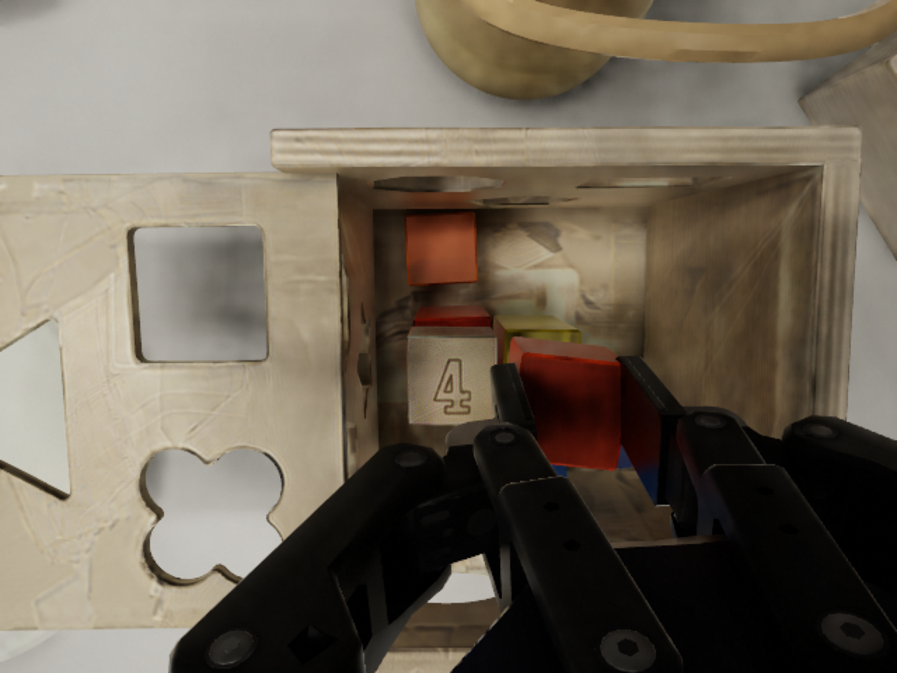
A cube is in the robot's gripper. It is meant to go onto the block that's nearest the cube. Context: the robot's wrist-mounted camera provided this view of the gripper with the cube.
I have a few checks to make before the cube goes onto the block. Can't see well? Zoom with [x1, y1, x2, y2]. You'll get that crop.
[450, 270, 670, 490]
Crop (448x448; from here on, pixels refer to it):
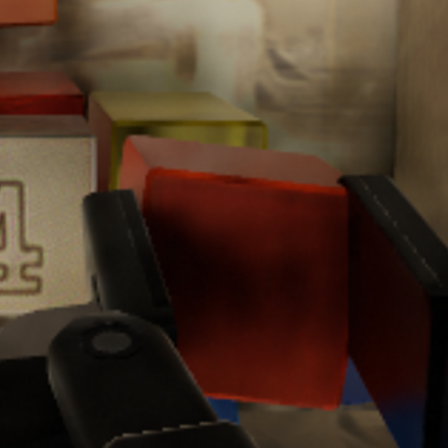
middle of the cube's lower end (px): (209, 240)
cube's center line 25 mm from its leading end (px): (242, 288)
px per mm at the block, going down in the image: 5.6
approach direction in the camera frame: [-0.01, -0.12, 0.99]
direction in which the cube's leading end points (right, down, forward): [-0.01, -0.16, 0.99]

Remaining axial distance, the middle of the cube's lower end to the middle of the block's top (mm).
Hard to tell from nearly end-on: roughly 35 to 60 mm. A side view would help.
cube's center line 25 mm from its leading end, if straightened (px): (242, 280)
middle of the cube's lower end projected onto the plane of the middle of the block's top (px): (168, 190)

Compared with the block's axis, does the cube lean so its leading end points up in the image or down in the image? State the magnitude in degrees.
up, 2°

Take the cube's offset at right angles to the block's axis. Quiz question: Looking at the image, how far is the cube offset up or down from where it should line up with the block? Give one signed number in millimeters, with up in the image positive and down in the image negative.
+1.6 mm

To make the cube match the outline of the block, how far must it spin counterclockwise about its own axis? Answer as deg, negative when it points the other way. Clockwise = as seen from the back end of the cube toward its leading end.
6

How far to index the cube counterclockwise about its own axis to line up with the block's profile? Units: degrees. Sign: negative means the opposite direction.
6

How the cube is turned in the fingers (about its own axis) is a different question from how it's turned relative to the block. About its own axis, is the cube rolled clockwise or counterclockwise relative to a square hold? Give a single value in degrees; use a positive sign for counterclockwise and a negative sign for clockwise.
-10

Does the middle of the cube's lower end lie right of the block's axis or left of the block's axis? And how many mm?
left, 3.5 mm

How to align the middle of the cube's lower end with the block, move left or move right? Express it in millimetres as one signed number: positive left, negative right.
-3.5
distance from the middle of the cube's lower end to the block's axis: 3.9 mm
